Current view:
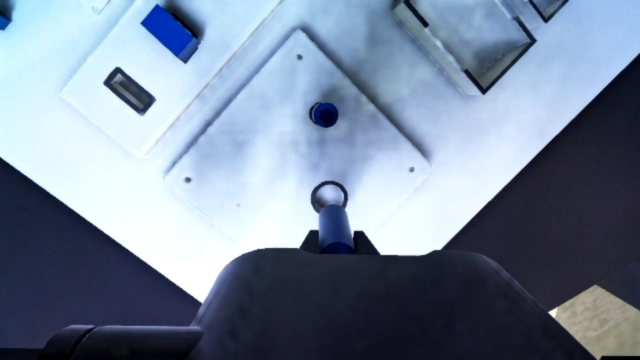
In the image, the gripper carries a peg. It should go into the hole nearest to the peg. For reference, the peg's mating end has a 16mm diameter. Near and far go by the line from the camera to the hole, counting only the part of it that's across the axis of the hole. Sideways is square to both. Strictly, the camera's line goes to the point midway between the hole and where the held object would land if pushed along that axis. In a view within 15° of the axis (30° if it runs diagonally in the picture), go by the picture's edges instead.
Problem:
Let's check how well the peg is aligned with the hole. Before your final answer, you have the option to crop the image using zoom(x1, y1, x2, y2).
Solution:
zoom(290, 150, 400, 260)
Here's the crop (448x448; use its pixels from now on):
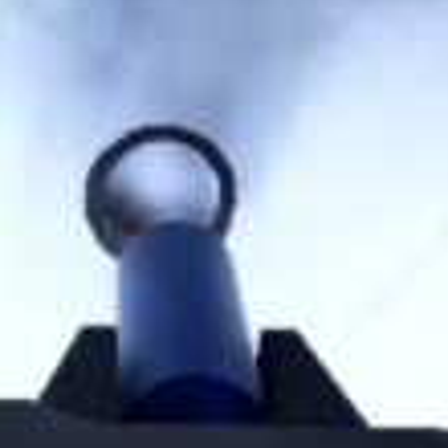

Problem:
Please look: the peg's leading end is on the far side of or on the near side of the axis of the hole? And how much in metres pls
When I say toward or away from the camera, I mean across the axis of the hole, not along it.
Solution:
0.005 m to the far side

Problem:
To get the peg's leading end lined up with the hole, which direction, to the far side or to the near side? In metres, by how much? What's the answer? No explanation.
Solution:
0.005 m to the near side
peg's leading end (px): (175, 276)
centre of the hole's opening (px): (161, 199)
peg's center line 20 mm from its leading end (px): (180, 335)
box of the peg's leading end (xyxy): [115, 219, 235, 332]
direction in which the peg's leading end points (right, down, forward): [0.00, -0.25, 0.97]
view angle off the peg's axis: 20 deg
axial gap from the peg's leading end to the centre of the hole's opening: 0.016 m
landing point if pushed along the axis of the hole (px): (159, 239)
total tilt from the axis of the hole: 7 deg
